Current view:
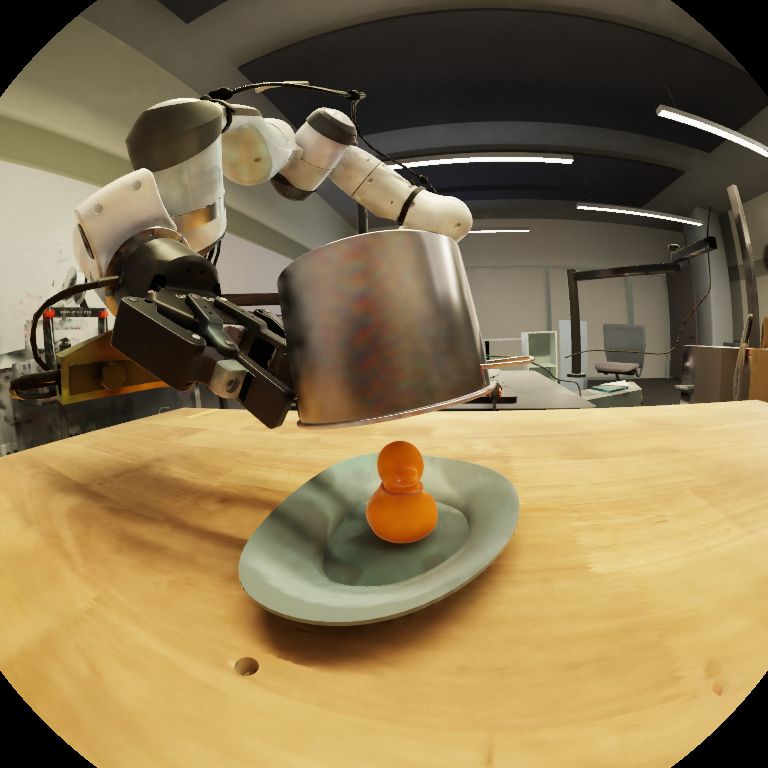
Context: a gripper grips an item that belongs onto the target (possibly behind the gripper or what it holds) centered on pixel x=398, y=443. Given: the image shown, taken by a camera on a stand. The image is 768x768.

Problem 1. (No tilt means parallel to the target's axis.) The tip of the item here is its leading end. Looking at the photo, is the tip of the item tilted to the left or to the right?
To the right.

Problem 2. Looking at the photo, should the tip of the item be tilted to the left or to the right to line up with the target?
To the left.

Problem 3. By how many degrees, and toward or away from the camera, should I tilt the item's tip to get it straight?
4 degrees, away from the camera.

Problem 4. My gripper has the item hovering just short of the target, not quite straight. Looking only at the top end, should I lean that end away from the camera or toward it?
Toward the camera.
